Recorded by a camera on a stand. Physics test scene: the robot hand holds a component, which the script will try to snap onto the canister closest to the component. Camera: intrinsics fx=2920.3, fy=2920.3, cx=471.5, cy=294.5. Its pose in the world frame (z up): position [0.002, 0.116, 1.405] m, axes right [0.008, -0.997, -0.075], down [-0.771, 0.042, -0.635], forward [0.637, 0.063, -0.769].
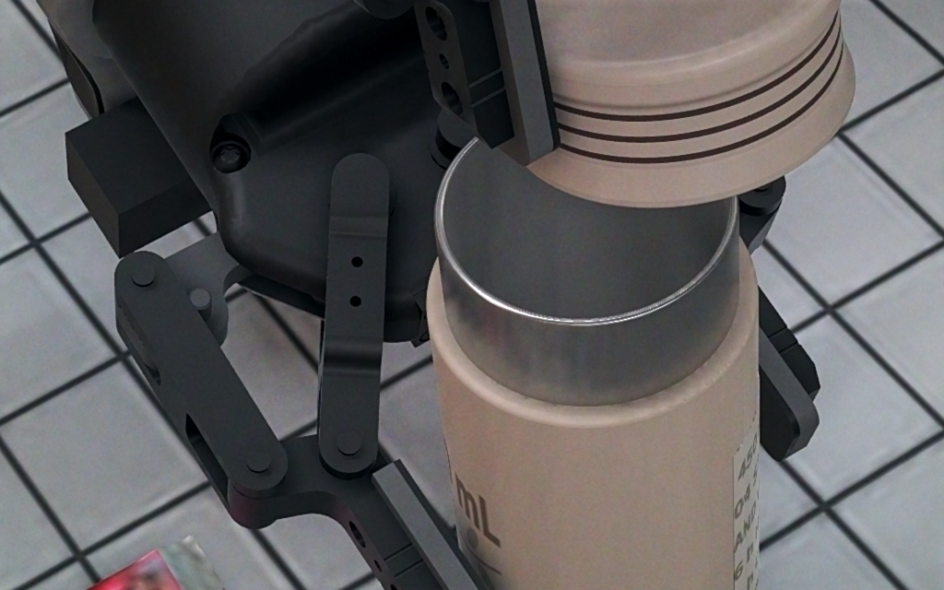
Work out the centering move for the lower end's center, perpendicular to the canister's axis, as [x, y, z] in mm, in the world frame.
[-10.6, 18.0, 0.0]

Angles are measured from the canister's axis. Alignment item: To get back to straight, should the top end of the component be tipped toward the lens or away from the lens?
The top end should be tipped 10° toward the lens.

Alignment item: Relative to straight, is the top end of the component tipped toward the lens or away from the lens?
The top end is tipped 10° away from the lens.

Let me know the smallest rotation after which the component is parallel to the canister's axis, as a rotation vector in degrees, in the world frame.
[5, -10, 0]

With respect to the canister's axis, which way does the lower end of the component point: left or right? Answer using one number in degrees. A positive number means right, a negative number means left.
5

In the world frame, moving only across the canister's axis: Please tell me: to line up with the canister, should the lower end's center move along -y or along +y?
+y

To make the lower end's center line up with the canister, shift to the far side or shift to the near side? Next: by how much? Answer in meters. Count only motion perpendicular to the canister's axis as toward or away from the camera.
near side, 0.0104 m

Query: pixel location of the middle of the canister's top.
x=585, y=206

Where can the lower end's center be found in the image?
x=678, y=98

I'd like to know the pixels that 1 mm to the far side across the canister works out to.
4.0

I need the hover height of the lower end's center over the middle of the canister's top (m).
0.0168 m

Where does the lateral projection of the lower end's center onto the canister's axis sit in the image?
x=581, y=145

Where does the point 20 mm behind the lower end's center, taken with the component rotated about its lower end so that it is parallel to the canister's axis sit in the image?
x=676, y=21
